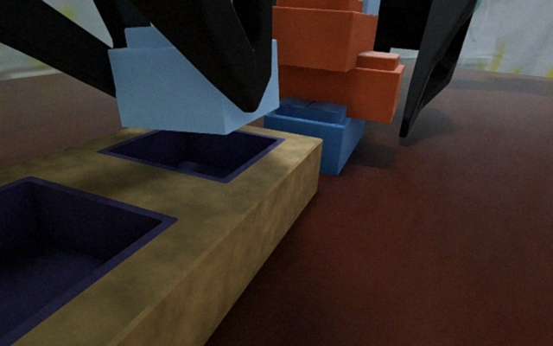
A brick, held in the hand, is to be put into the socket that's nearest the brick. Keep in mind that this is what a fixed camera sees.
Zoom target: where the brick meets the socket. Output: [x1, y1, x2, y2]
[10, 10, 340, 340]
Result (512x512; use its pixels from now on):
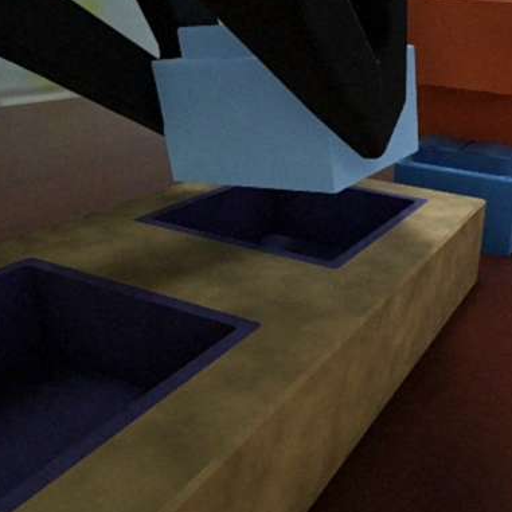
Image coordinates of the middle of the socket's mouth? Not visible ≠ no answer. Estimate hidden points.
(294, 209)
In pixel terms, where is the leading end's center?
(304, 164)
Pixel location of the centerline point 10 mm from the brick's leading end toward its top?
(297, 108)
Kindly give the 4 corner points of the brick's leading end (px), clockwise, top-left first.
(172, 181), (282, 144), (419, 150), (336, 193)
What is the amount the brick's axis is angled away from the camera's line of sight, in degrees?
78
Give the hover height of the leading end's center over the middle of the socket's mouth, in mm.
9
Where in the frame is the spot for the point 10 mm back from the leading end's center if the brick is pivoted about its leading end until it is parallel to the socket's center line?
(304, 108)
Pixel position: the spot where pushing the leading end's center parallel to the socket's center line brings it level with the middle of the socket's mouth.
(304, 209)
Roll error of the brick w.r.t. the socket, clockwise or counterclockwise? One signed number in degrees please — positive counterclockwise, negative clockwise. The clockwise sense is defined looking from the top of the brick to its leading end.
-1
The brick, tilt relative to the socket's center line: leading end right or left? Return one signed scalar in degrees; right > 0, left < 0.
6
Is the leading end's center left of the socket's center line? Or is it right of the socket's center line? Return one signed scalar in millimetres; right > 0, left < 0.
2
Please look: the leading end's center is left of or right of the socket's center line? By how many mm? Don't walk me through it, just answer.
2 mm right
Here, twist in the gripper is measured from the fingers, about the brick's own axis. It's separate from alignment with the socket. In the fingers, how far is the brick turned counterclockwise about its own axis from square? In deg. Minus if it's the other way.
-2
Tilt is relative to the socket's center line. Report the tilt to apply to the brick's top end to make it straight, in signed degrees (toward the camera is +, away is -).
+3°
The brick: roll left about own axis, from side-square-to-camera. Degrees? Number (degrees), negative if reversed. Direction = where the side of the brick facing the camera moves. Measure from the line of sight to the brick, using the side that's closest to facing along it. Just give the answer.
35
